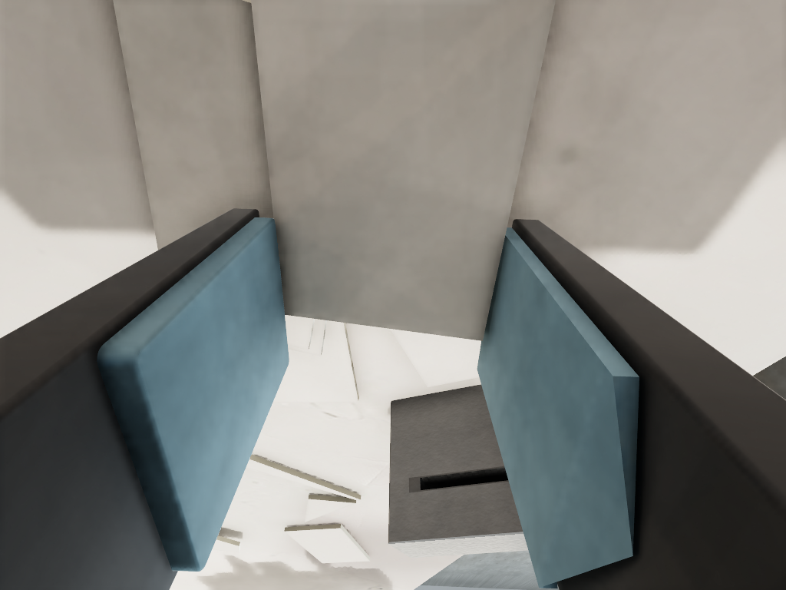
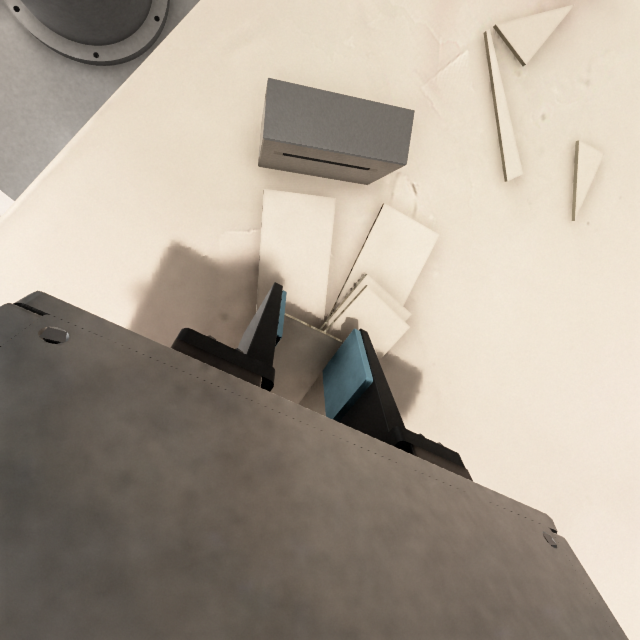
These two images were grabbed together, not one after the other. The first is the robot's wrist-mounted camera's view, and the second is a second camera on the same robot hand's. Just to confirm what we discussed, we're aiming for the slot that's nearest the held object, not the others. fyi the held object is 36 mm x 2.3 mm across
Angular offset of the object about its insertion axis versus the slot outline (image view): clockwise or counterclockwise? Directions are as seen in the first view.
clockwise

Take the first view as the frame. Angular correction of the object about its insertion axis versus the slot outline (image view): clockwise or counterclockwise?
counterclockwise

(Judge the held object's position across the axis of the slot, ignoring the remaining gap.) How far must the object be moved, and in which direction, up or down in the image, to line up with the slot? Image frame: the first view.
3.5 mm down

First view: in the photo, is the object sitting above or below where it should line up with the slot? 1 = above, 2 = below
1

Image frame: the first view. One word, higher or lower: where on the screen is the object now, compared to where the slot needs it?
higher

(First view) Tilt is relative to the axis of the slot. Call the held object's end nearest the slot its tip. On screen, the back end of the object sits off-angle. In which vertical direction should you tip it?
Down

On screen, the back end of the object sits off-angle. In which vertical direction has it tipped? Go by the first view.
Up

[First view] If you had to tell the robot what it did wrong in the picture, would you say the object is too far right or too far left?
I'd say it's too far left.

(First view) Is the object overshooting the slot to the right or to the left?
left

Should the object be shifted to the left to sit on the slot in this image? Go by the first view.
No

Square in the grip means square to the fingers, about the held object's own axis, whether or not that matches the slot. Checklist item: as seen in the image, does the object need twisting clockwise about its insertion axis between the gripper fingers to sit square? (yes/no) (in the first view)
No

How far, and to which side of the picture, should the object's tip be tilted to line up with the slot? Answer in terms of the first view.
24° to the right

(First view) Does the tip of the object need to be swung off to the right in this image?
Yes.
